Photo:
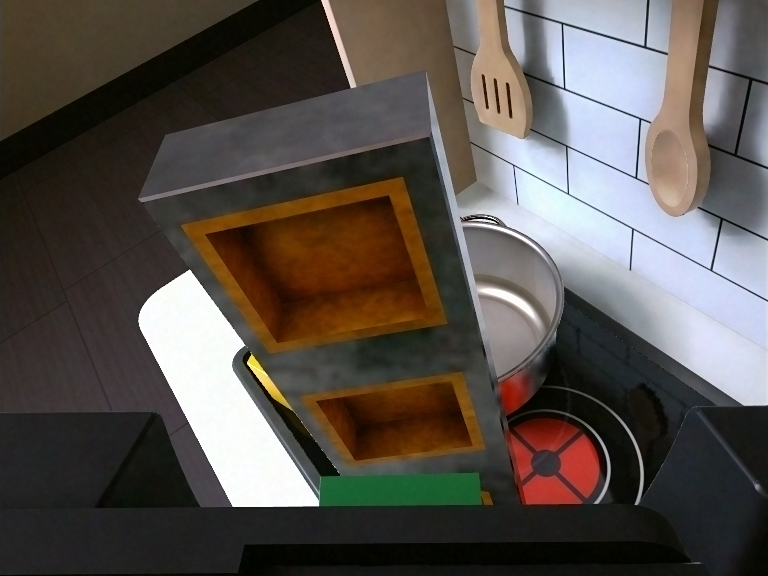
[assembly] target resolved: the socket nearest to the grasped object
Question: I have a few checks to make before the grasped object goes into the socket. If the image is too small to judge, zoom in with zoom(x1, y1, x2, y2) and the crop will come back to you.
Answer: zoom(170, 236, 510, 576)
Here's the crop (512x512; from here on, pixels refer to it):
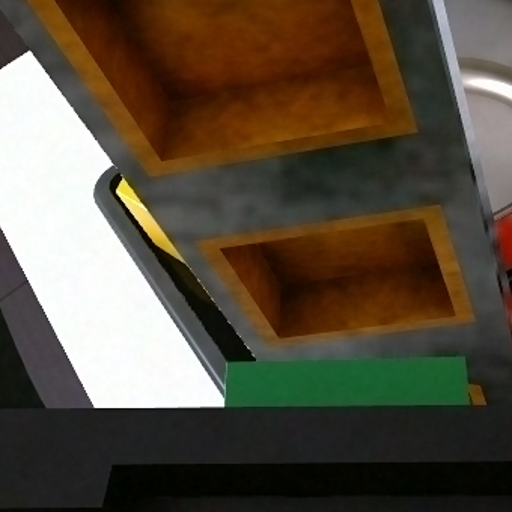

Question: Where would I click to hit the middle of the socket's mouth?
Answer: (344, 284)

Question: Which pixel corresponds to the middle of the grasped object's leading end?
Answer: (347, 392)

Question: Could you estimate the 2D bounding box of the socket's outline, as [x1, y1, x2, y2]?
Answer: [219, 218, 456, 338]

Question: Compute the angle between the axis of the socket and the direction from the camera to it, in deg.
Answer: 60.6

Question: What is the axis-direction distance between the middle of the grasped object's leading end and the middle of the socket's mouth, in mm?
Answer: 26.5

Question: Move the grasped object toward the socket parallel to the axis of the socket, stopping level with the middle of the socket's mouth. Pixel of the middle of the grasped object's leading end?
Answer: (345, 260)

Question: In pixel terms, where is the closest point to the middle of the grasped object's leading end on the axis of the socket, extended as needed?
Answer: (346, 413)

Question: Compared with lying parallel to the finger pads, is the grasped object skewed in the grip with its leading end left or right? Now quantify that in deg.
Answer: Can't tell exactly from this view: probably between 15.0° left and 14.0° right. I'd look again from closer, or from another side.

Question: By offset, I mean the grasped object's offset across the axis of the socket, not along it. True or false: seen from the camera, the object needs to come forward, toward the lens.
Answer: False

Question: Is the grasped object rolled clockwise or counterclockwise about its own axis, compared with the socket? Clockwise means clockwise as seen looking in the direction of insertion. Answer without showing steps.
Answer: clockwise

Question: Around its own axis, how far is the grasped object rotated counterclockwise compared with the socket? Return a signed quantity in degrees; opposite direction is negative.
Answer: -12.5

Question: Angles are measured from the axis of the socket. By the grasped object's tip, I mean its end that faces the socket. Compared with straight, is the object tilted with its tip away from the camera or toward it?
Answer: It's tilted with its tip toward the camera.

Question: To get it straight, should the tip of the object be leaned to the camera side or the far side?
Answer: Lean it 7.4° to the far side.
